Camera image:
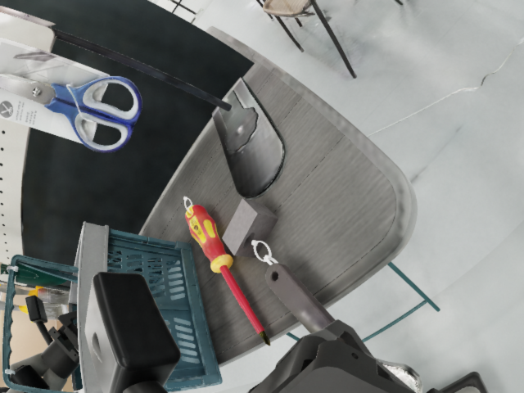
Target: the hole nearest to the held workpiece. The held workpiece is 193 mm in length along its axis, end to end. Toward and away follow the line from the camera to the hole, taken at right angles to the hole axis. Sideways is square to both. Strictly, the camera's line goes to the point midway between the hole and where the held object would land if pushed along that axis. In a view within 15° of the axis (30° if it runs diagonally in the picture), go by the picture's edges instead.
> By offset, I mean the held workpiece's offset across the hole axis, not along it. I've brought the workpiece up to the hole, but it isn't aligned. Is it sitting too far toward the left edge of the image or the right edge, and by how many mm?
The right edge, 2.8 mm
